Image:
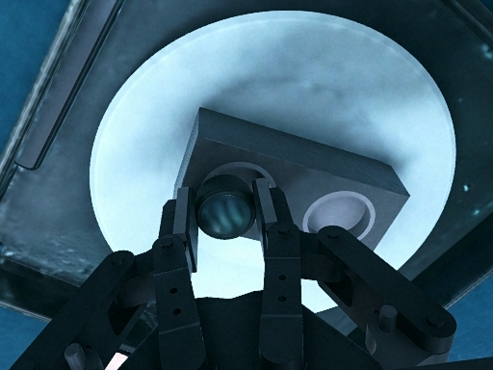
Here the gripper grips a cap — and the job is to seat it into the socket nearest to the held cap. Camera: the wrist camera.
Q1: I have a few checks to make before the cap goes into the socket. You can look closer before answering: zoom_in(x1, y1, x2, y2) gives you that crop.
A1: zoom_in(110, 110, 300, 300)
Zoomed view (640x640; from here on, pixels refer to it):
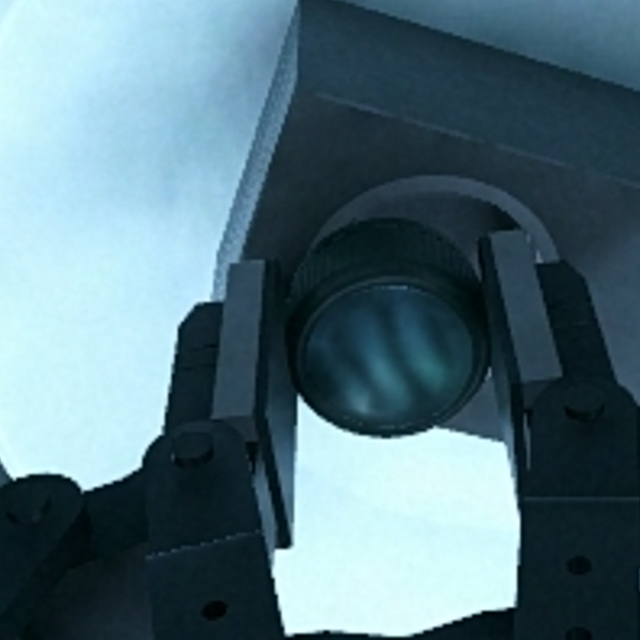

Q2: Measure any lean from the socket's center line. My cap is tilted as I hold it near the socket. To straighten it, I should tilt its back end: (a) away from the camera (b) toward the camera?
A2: a

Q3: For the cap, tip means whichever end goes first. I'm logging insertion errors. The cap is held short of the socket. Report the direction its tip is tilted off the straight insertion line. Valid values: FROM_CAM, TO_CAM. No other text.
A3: FROM_CAM

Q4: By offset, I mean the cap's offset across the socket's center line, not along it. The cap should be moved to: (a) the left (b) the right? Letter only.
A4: b

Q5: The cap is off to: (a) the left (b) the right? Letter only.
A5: a

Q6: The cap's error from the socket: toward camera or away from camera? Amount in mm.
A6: Toward camera, 1.8 mm.

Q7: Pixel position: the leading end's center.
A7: [386, 301]

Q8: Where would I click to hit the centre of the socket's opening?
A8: [431, 288]

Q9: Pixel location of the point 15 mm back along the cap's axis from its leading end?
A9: [389, 356]

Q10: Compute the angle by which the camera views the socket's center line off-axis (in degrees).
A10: 35 degrees

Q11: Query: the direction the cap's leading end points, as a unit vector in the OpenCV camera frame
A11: [-0.08, -0.48, 0.88]

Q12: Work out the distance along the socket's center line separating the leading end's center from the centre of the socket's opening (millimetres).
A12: 5.4 mm

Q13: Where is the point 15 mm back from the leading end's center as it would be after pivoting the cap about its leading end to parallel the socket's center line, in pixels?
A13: [388, 364]

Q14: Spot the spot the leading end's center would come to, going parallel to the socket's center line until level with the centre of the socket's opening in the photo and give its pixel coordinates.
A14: [385, 281]
